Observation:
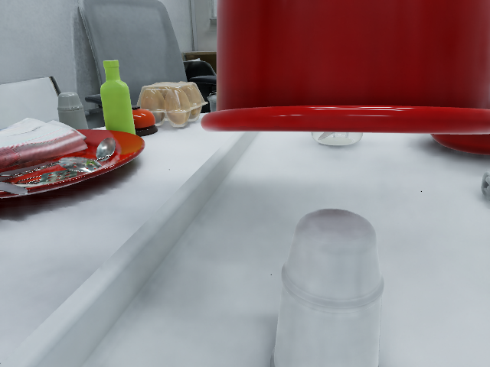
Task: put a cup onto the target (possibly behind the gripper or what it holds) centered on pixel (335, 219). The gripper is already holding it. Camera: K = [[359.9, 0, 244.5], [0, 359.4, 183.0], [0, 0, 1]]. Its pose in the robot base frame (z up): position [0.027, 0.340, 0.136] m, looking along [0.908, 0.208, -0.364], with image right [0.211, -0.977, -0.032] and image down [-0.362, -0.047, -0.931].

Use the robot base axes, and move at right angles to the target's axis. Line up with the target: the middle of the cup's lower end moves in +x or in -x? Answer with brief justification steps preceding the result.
Move right ≈ 0.5 mm, along [-0.04, -1.00, 0.00]
Move away from the camera ≈ -3.4 mm, along [1.00, -0.04, 0.00]
x: 0.5 × -0.04 + -3.4 × 1.0 = -3.4 mm
Answer: -x
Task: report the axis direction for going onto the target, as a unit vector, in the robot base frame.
[0.00, 0.00, -1.00]
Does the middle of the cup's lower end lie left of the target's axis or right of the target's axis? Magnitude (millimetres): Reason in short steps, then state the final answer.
Leading end at (339, 132), target at (335, 219)
Gap along the axis ≈ 30.7 mm
Pushed straight on, it lands at (334, 215)
Its miss has a component of 1.3 px left
Scale that way ≈ 2.87 px/mm
Offset = 1.3 / 2.87 = 0.5 mm
Answer: left, 0.5 mm
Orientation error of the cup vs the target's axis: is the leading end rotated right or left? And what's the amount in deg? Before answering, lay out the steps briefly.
Leading end at (339, 132)
30 mm back along its center line: (343, 38)
If it were straight, that would be at (346, 35)
The difference has a component of 2.0 px left
At about 3.33 px/mm, that's 2.0 / 3.33 = 0.6 mm
Its rear end leans asin(0.6 / 30) = 1° that way, so its leading end points right
Answer: right, 1 degree
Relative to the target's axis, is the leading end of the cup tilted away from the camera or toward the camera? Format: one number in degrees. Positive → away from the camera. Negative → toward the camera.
-13
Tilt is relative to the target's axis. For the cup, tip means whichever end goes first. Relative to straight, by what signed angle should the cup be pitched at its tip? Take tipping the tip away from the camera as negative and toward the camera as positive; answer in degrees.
-13°
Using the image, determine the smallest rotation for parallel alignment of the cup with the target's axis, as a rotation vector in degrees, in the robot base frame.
[1, -13, 0]
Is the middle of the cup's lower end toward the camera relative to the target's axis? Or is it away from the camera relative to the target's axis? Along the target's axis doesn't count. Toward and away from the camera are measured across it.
away
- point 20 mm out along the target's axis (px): (338, 166)
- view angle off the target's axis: 63 degrees
